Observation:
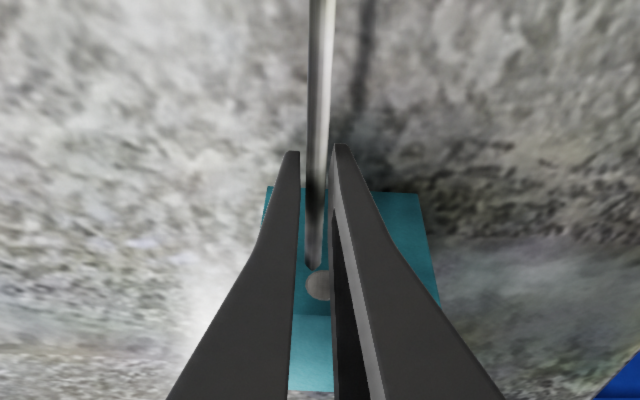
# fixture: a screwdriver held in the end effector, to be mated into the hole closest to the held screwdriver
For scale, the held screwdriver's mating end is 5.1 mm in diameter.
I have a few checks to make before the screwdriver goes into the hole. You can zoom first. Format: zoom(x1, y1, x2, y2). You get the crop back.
zoom(240, 190, 380, 330)
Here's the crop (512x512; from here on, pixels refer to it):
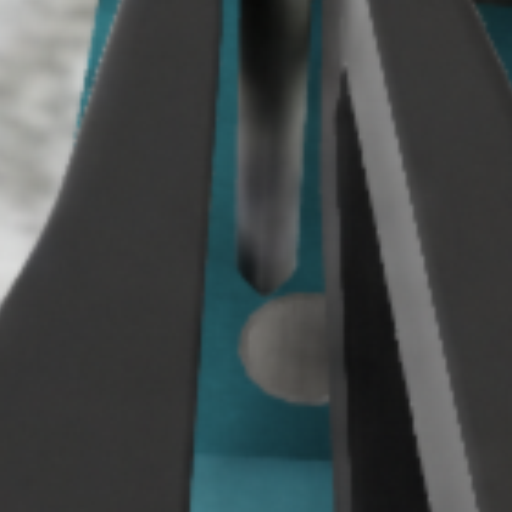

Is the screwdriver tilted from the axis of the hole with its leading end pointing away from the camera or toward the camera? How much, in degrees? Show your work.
If it were straight, the screwdriver would be seen about 40° from end-on
It's seen about 32° from end-on
Its tail end leans 40 - 32 = 8° toward the camera, so its leading end points away from the camera
Answer: 8 degrees away

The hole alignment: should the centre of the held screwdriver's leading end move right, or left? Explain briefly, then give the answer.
Leading end at (264, 292), hole at (308, 347)
Gap along the axis ≈ 5.2 mm
Pushed straight in, it lands at (262, 331)
Its miss has a component of 46.8 px left
Scale that way ≈ 11.53 px/mm
Offset = 46.8 / 11.53 = 4.1 mm
Answer: Right
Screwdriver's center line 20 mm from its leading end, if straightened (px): (274, 125)
